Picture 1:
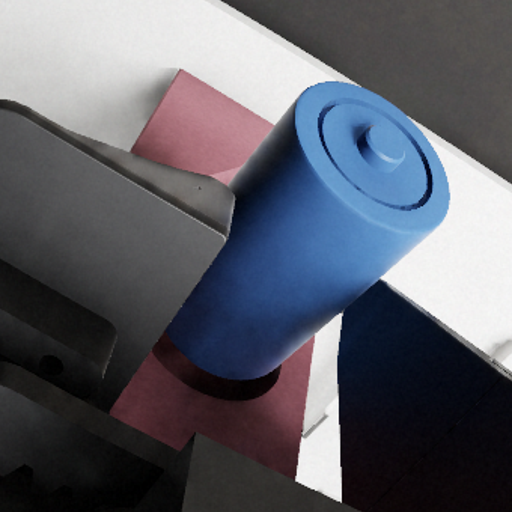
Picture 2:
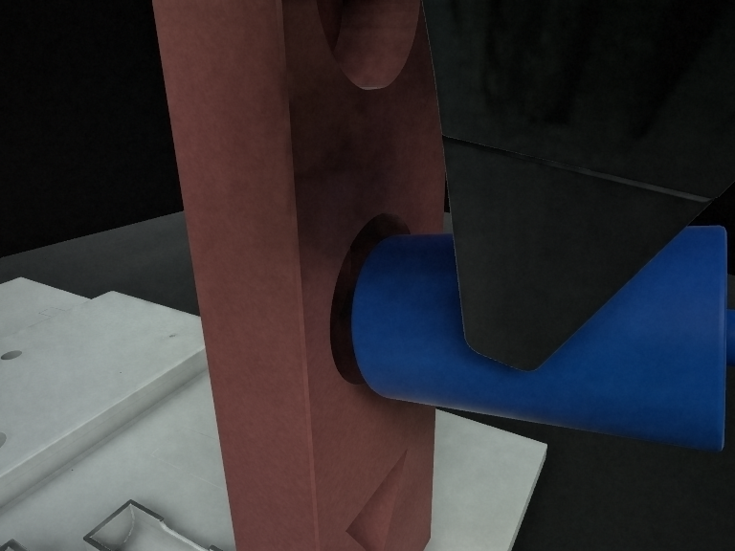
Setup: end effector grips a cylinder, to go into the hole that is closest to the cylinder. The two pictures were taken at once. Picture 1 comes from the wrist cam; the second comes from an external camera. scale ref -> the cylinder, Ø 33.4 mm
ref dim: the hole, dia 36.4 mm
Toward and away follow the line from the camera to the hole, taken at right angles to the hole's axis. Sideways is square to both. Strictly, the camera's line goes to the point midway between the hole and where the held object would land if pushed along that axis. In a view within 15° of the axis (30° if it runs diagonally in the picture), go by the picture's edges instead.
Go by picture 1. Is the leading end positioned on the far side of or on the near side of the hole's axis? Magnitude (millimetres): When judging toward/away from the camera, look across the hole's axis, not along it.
Far side, 2.8 mm
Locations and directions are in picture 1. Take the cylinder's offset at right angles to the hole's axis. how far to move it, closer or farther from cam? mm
closer, 2.8 mm
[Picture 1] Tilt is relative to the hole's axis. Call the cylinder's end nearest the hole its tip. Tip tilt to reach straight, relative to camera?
10.1° toward the camera.
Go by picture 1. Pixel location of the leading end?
(223, 312)
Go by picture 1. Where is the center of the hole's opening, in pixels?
(211, 331)
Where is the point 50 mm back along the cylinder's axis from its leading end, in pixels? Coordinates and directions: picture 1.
(352, 177)
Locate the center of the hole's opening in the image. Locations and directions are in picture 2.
(377, 299)
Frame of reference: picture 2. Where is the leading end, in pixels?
(394, 315)
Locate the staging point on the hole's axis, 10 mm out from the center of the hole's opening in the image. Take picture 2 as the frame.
(421, 309)
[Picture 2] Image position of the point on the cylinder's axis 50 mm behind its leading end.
(667, 333)
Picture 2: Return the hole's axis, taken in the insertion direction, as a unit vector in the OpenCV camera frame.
[-0.86, -0.18, 0.47]
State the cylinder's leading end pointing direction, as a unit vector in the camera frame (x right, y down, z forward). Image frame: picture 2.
[-0.84, -0.02, 0.55]
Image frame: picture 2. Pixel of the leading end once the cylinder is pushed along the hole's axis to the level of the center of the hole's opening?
(377, 311)
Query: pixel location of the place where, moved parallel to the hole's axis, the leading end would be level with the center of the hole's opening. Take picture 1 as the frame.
(214, 323)
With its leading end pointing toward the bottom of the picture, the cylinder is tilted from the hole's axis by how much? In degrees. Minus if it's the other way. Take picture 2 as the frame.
8.8
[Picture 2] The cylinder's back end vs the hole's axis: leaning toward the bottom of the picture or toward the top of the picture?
Up
